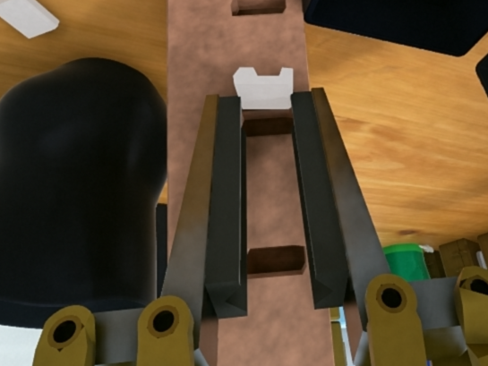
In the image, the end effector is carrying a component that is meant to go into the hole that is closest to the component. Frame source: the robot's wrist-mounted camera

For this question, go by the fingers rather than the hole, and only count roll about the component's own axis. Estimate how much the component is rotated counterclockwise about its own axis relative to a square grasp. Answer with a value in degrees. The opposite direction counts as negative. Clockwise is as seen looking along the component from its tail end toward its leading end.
-5

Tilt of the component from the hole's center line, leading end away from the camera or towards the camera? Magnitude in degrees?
towards, 5°

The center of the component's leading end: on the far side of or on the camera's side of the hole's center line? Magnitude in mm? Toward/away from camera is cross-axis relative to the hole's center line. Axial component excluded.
far side, 5 mm

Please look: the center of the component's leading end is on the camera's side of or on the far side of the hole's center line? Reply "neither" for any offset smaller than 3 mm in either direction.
far side

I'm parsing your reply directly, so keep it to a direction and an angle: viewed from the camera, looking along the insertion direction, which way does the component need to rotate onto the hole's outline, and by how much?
counterclockwise 4°

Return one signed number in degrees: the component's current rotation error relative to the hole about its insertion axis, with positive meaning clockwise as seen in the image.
4
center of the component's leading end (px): (267, 101)
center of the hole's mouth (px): (265, 122)
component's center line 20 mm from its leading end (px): (263, 78)
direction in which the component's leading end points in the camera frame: [-0.01, 0.31, 0.95]
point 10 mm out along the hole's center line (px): (264, 116)
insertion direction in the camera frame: [-0.02, 0.22, 0.97]

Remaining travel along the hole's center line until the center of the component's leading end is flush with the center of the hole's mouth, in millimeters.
Can't tell exactly when looking along the axis: about 6 to 23 mm. A side view would help.
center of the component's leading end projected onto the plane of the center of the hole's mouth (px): (268, 109)
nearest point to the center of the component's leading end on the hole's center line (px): (264, 116)
